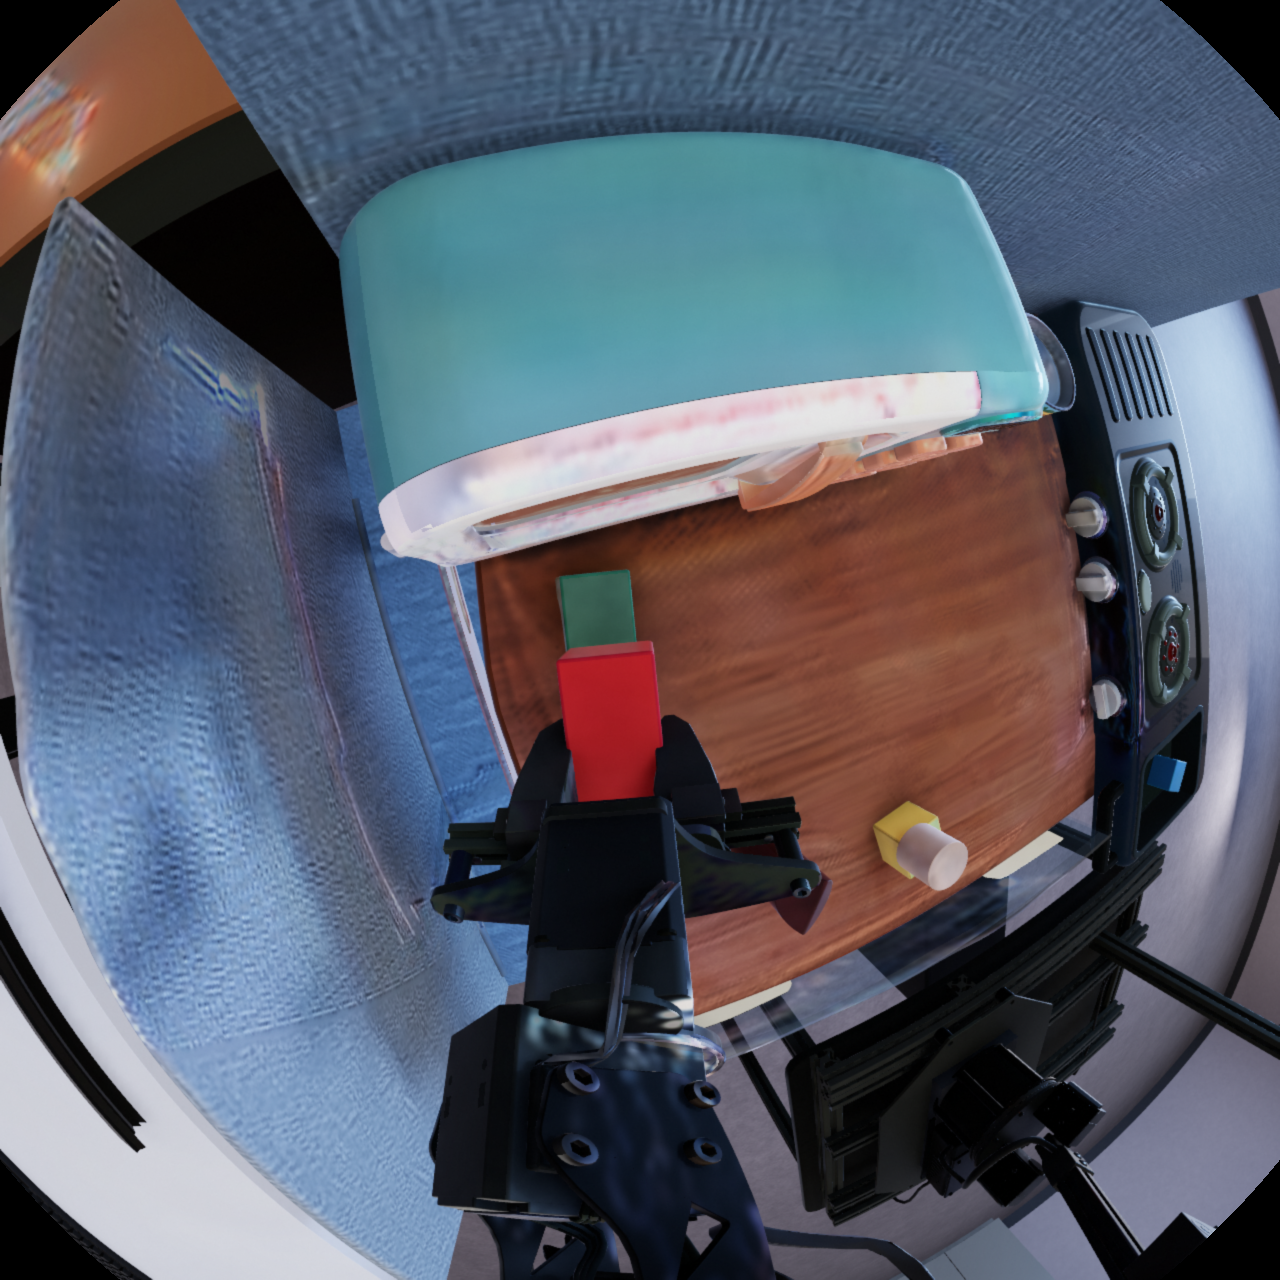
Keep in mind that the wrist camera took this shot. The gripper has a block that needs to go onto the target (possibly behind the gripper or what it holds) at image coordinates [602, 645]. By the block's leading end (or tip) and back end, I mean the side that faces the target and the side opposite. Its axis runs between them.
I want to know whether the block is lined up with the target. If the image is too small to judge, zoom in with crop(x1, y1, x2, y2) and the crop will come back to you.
crop(390, 470, 810, 890)
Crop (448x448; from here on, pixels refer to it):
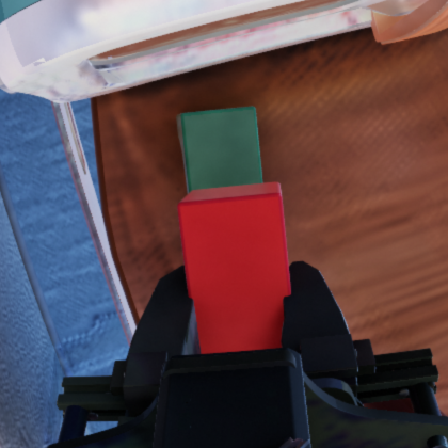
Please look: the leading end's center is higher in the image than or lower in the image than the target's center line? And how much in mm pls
Lower, 25.5 mm
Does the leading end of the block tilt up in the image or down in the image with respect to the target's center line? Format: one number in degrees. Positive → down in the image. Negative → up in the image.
-1.0
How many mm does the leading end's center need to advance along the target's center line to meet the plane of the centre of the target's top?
Can't tell exactly from nearly end-on: about 24 to 49 mm. A side view would settle it.
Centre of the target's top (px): (226, 187)
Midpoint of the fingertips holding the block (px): (244, 294)
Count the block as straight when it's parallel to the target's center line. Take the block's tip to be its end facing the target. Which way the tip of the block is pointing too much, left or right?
It points too much to the right.
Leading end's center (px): (244, 274)
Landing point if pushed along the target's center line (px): (227, 251)
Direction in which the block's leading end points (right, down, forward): [0.00, -0.11, 0.99]
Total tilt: 12.4 degrees
